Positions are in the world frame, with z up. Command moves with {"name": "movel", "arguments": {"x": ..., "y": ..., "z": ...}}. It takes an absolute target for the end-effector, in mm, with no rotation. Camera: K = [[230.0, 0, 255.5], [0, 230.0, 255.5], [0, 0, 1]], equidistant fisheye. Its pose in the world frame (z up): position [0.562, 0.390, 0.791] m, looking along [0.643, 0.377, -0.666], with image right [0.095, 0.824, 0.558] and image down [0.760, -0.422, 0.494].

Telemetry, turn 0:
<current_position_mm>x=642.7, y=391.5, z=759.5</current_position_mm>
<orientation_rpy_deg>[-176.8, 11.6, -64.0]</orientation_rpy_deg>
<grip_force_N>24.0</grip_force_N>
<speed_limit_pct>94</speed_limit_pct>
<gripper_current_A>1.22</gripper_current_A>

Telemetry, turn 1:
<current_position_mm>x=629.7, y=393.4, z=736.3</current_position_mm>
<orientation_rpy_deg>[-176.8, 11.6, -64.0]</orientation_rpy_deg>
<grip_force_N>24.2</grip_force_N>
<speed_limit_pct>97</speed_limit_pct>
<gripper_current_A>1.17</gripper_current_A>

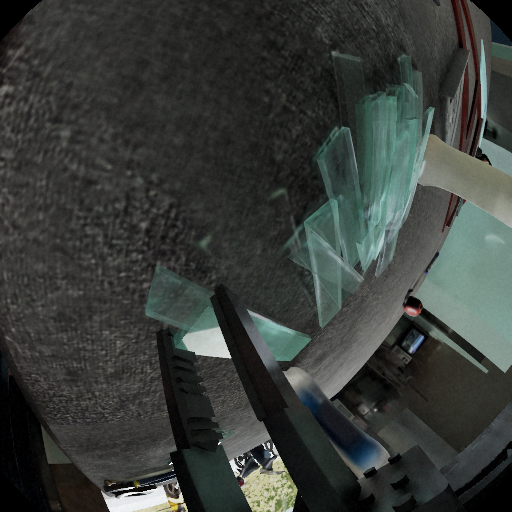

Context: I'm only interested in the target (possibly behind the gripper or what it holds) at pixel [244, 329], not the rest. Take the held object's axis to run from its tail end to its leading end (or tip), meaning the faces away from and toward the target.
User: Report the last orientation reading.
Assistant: [-176.8, 11.6, -64.0]
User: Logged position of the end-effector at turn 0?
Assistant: x=642.7, y=391.5, z=759.5
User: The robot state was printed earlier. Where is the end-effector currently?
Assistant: x=629.7, y=393.4, z=736.3
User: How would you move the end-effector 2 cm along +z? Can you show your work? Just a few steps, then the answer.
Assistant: Now at x=629.7, y=393.4, z=736.3
Move by x=0.0, y=0.0, z=20.0
x: 629.7 + 0.0 = 629.7
y: 393.4 + 0.0 = 393.4
z: 736.3 + 20.0 = 756.3
Final answer: {"name": "movel", "arguments": {"x": 629.7, "y": 393.4, "z": 756.3}}
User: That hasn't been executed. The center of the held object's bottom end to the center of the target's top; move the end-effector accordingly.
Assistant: {"name": "movel", "arguments": {"x": 635.0, "y": 389.8, "z": 720.6}}
